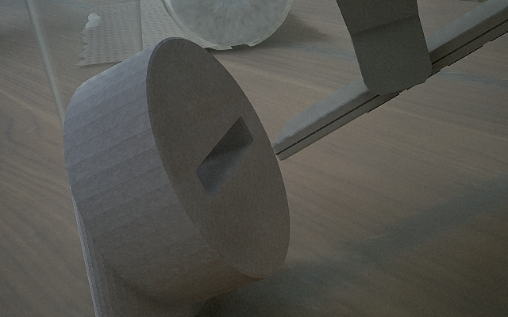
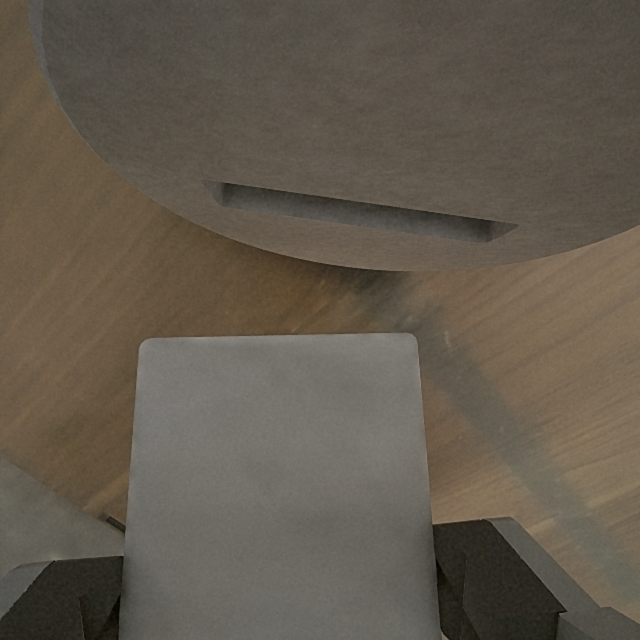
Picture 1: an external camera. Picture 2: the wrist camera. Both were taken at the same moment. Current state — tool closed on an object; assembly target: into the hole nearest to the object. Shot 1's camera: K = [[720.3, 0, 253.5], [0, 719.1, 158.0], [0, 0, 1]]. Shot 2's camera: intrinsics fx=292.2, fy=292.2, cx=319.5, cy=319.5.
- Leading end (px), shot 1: (282, 139)
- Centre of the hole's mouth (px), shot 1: (227, 153)
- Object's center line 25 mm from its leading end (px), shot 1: (348, 101)
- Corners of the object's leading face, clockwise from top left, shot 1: (287, 119), (296, 133), (276, 164), (266, 147)
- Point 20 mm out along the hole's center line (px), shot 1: (276, 132)
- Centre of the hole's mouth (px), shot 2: (356, 214)
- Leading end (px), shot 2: (287, 332)
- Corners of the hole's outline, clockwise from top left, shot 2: (198, 178), (522, 224), (485, 243), (219, 206)
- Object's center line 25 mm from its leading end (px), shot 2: (286, 467)
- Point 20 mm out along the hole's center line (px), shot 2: (342, 315)
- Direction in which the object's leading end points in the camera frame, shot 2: [-0.01, -0.99, 0.12]
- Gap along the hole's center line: 24.7 mm
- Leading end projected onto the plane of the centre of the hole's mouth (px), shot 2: (305, 209)
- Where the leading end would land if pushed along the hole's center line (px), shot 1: (220, 166)
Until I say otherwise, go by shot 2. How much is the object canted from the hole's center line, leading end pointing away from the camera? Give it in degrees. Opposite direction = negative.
5
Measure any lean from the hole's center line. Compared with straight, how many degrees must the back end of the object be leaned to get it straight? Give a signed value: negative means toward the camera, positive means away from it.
+5°
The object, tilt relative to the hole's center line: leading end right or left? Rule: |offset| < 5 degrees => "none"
Left
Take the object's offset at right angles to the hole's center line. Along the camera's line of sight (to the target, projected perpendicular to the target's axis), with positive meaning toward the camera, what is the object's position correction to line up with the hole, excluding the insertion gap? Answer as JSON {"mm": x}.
{"mm": 1.0}
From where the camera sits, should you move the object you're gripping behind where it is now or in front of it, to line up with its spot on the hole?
In front
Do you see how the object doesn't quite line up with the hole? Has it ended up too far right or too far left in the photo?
It's ended up too far left.
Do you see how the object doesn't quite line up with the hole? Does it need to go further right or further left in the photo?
It needs to go further right.
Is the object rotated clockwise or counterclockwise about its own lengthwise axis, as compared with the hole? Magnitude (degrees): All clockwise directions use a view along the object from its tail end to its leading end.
6 degrees clockwise
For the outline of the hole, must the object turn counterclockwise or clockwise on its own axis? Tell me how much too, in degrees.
6 degrees counterclockwise
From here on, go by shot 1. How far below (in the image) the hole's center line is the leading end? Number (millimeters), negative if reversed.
3.1
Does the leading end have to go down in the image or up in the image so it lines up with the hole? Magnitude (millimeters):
3.1 mm up
